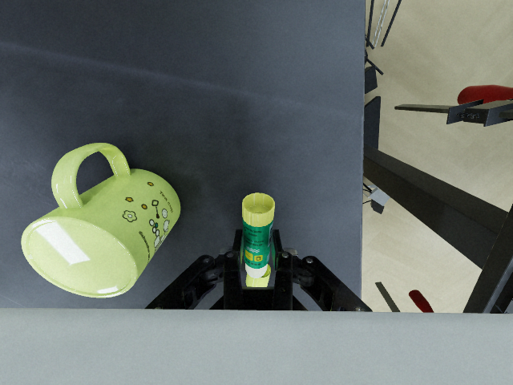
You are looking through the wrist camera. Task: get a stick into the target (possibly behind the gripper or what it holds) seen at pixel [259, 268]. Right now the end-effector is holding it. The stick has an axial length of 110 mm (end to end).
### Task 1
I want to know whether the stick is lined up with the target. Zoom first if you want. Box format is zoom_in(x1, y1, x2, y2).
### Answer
zoom_in(150, 200, 300, 350)
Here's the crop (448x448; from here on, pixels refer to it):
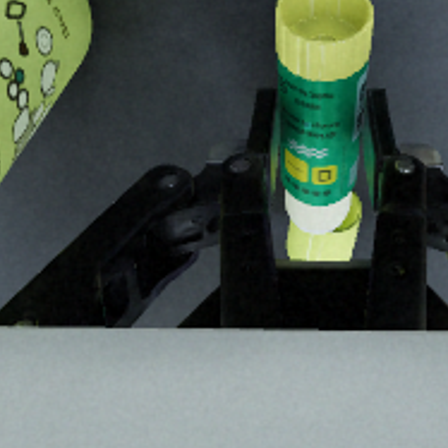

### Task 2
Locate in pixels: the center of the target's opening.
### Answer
[328, 204]

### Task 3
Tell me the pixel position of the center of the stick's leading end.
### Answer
[317, 206]

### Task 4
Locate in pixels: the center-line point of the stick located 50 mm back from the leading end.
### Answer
[320, 131]

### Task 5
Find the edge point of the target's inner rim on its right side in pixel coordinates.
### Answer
[358, 211]

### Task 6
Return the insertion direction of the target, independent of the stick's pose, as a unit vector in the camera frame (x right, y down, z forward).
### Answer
[-0.14, 0.89, 0.44]

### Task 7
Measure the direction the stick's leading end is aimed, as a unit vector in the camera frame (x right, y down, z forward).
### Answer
[-0.02, 0.79, 0.61]

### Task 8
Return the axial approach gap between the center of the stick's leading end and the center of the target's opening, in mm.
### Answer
10.2 mm

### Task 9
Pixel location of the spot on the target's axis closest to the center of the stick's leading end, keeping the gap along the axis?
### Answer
[331, 187]

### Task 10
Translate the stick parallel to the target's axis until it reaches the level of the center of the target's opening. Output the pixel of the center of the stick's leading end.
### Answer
[314, 223]

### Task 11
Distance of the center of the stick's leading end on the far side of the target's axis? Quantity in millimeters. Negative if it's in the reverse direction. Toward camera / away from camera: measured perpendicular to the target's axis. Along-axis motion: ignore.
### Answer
-12.0

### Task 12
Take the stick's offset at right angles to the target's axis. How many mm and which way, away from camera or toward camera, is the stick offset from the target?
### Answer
12.0 mm toward the camera.

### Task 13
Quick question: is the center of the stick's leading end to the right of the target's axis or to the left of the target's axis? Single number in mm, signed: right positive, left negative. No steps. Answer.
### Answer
-4.3

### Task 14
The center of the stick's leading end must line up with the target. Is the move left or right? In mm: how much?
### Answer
Right, 4.3 mm

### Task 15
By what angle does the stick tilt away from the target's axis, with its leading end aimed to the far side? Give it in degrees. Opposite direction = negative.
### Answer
13

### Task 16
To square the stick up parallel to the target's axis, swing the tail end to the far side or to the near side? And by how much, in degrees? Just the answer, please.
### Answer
Far side, 13 degrees

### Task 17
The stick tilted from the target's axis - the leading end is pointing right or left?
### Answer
Right

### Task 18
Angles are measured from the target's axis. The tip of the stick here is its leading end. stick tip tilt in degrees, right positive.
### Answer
5
